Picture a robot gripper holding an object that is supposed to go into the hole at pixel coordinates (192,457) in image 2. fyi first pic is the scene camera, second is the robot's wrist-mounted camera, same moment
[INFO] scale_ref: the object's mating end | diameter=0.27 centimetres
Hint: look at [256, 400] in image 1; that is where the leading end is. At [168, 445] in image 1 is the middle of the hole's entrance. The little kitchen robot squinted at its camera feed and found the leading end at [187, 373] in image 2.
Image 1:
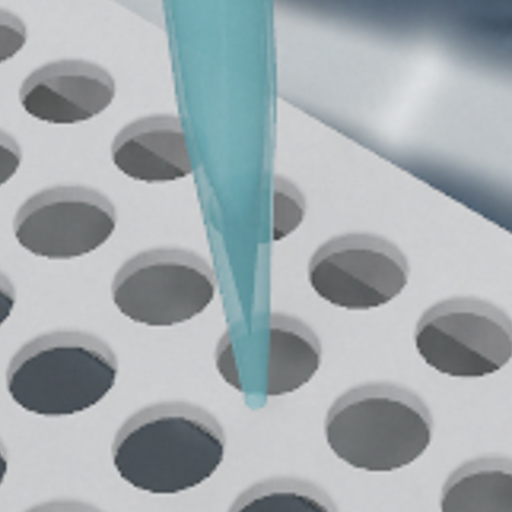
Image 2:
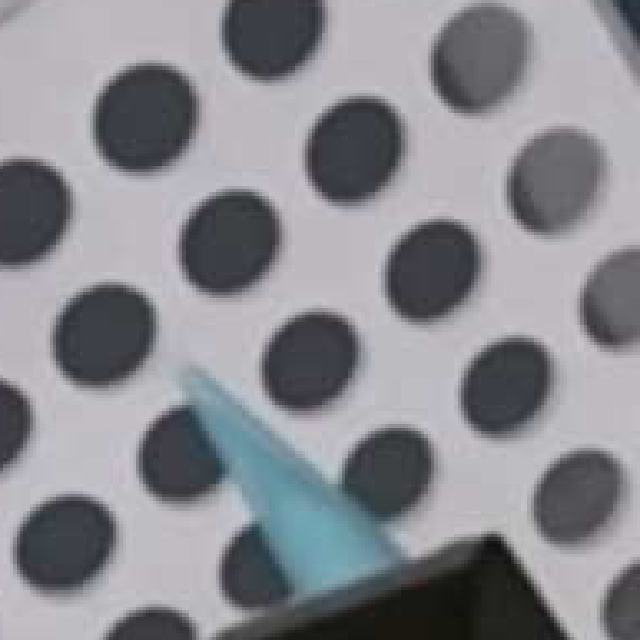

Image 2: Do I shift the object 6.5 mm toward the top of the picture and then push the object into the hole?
No. That move goes the wrong way. Swing the object's rear end 4 degrees toward the top of the picture, pivoting on its leading end. Shift the object 6.5 mm toward the bottom of the picture. Then guide it straight in.
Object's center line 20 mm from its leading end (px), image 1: [239, 216]
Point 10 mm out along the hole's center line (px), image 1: [165, 354]
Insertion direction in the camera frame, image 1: [-0.11, 0.79, 0.60]
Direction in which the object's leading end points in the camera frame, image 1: [-0.06, 0.77, 0.63]
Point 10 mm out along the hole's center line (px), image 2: [234, 504]
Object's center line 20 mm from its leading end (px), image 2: [280, 485]
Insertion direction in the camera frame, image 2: [-0.27, -0.32, 0.91]
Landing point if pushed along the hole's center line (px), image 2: [181, 367]
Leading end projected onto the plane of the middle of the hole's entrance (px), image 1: [255, 413]

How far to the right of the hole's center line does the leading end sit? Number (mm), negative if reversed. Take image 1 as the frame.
6.1
